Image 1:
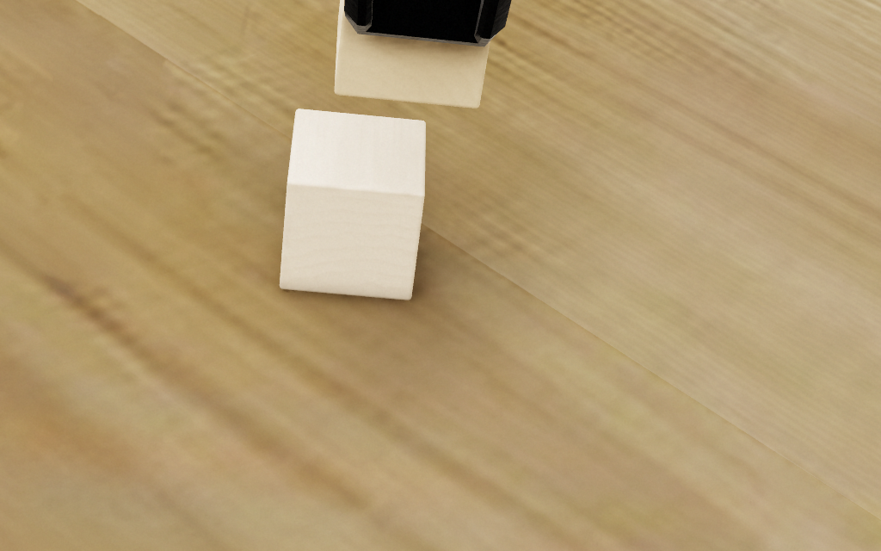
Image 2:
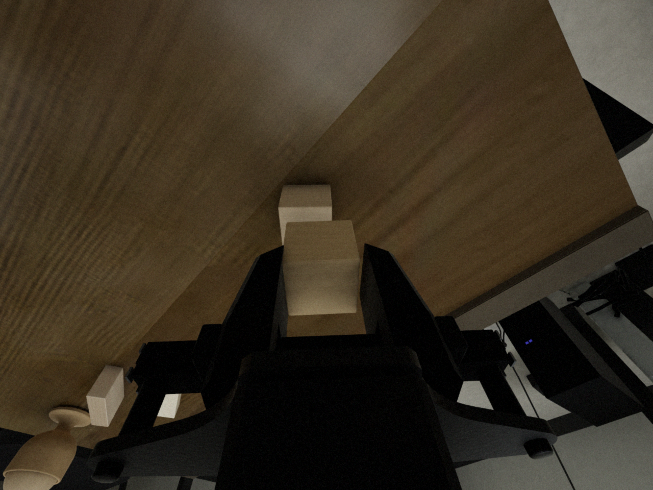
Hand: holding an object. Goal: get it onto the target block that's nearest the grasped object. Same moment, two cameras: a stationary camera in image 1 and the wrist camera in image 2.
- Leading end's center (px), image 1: (406, 64)
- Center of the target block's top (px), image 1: (358, 149)
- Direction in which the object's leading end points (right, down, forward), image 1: [-0.13, 0.78, 0.61]
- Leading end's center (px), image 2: (319, 246)
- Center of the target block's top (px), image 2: (306, 229)
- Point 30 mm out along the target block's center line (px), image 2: (304, 265)
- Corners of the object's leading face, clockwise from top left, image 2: (286, 221), (351, 219), (349, 269), (292, 271)
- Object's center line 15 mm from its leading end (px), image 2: (320, 267)
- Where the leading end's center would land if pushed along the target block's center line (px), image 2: (319, 217)
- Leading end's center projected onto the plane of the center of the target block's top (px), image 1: (394, 173)
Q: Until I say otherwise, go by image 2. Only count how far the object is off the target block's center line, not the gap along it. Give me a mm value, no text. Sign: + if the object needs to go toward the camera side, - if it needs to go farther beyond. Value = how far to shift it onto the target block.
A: -8
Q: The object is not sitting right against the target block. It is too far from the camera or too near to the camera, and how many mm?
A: Too near to the camera, by 8 mm.
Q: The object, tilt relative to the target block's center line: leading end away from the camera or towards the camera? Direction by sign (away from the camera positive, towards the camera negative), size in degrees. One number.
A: 1
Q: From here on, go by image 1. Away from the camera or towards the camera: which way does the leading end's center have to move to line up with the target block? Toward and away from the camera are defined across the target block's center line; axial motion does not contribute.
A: Away
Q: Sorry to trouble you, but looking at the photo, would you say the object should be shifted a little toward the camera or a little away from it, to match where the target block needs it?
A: away
